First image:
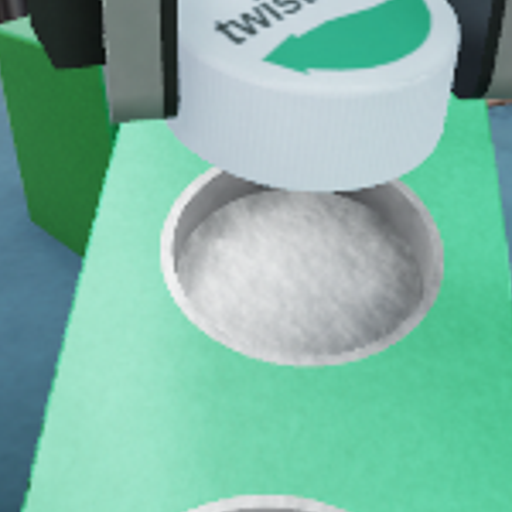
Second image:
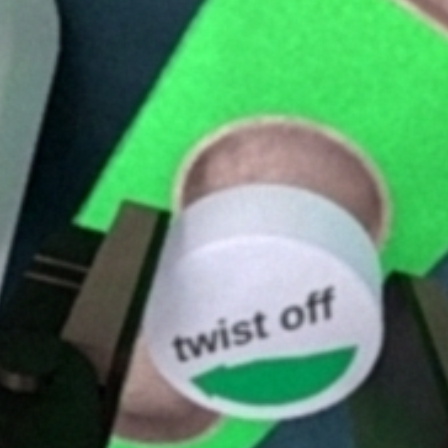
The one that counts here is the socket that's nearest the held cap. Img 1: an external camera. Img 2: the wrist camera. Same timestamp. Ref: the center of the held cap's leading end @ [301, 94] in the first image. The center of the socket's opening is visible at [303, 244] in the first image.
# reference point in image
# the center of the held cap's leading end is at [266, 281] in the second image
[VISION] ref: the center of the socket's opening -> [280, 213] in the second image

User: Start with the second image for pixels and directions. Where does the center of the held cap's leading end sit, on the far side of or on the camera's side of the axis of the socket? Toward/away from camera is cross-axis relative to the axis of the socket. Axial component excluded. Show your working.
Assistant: The second image: leading end at [266, 281], socket at [280, 213]
The first image: leading end at [301, 94], socket at [303, 244]
Let g be the gap along the axis, d the offset away from the second image's camera, and s the offset to the right in the second image
s ≈ -0.1 mm
In the second image it looks 10.0 mm out along the axis: 0.57 g + 0.82 d = 10.0
In the first image it looks 17.1 mm out along the axis: 0.64 g - 0.7 d + 0.31 s = 17.1
Solving: g = 22.8 mm, d = -3.6 mm
Answer: Camera's side

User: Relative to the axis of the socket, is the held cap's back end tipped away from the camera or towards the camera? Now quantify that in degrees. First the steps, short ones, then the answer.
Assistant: If it were straight, the held cap would be seen about 40° from end-on
It's seen about 38° from end-on
Its back end leans 40 - 38 = 2° towards the camera, so its leading end points away from the camera
Answer: Towards, 2 degrees

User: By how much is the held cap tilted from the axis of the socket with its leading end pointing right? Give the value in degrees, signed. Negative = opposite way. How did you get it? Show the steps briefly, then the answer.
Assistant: Leading end at [266, 281]
10 mm back along its center line: [263, 326]
If it were straight, that would be at [257, 327]
The difference has a component of 5.6 px right
At about 7.41 px/mm, that's 5.6 / 7.41 = 0.8 mm
Its back end leans asin(0.8 / 10) = 5° that way, so its leading end points left
Answer: -5
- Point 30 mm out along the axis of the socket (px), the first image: [317, 62]
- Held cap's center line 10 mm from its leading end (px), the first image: [310, 21]
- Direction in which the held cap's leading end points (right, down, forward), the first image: [-0.02, 0.65, 0.76]
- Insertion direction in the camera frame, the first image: [0.04, 0.60, 0.80]
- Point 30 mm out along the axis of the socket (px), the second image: [257, 334]
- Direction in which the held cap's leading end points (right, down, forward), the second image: [0.00, -0.55, 0.83]
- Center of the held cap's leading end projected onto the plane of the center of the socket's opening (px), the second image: [283, 196]
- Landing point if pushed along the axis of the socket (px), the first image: [293, 224]

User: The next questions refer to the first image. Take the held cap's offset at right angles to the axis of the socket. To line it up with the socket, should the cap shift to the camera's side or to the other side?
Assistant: the camera's side
